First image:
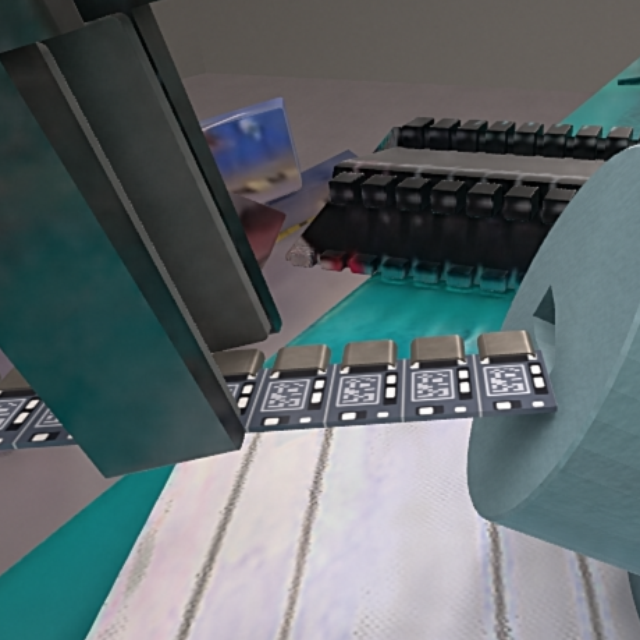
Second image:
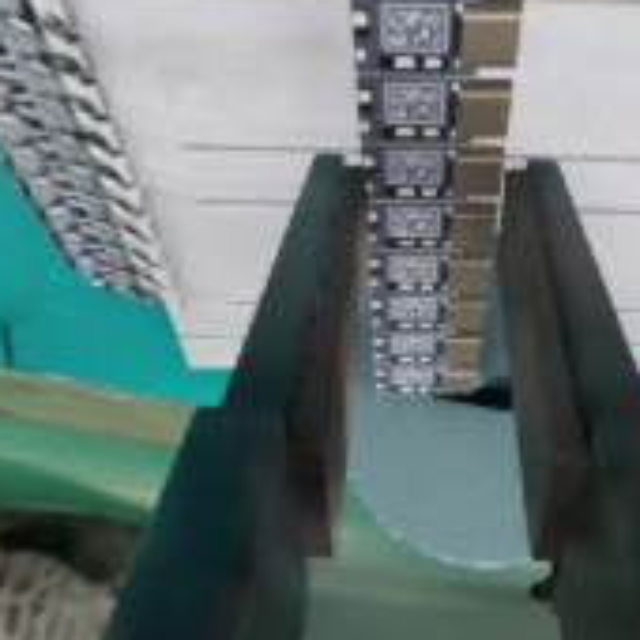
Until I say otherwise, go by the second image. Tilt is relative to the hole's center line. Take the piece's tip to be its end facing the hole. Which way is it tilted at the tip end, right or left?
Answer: right
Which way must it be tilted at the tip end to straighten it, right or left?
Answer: left
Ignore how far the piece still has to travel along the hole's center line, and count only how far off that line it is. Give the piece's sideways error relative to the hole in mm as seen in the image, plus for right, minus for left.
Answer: -13 mm
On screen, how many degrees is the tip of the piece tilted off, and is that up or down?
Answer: 27°, down
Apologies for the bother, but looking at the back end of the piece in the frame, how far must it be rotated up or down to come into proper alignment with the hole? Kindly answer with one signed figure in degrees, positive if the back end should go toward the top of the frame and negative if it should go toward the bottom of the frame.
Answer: -27°
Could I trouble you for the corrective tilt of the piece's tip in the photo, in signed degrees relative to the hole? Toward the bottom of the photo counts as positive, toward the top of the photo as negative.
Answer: -27°
